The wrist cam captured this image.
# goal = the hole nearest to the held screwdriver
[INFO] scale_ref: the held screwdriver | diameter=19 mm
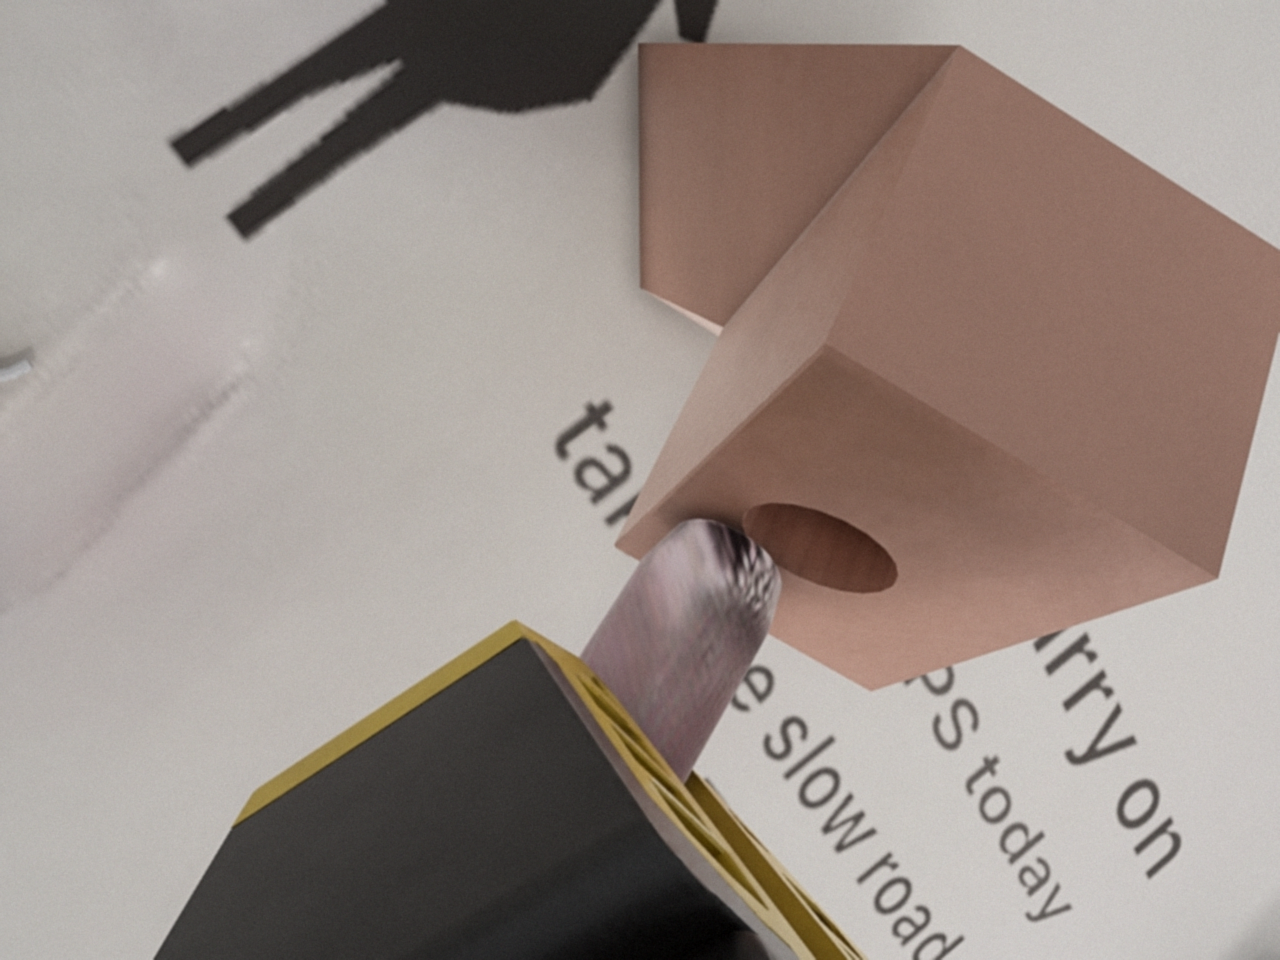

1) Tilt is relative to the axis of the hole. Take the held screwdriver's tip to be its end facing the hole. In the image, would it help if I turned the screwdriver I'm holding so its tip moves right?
No
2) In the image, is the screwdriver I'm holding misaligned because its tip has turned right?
Yes
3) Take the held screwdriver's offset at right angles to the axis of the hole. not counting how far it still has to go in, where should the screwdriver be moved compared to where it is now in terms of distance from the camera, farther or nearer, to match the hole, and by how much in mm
nearer, 10.6 mm
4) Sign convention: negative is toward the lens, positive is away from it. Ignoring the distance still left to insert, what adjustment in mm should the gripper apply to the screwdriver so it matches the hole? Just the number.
-10.6
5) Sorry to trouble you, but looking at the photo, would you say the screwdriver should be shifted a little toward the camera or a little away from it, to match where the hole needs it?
toward
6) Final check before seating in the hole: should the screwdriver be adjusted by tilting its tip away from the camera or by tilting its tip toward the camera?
It should be adjusted by tilting its tip 4.6° toward the camera.
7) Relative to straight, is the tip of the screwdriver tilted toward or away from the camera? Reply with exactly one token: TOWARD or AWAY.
AWAY
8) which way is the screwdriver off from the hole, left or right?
left
